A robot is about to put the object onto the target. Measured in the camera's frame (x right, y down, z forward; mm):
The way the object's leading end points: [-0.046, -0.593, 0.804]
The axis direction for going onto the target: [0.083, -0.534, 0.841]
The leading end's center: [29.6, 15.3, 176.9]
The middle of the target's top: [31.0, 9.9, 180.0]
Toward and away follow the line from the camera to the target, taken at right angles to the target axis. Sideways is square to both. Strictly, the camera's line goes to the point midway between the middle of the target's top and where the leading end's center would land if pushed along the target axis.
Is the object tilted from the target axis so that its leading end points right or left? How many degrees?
7 degrees left

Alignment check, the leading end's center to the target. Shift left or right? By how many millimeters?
1.5 mm right

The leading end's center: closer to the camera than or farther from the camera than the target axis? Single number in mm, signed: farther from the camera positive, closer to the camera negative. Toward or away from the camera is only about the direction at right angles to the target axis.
2.7

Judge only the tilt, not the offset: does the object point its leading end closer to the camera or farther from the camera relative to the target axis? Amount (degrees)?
5 degrees closer
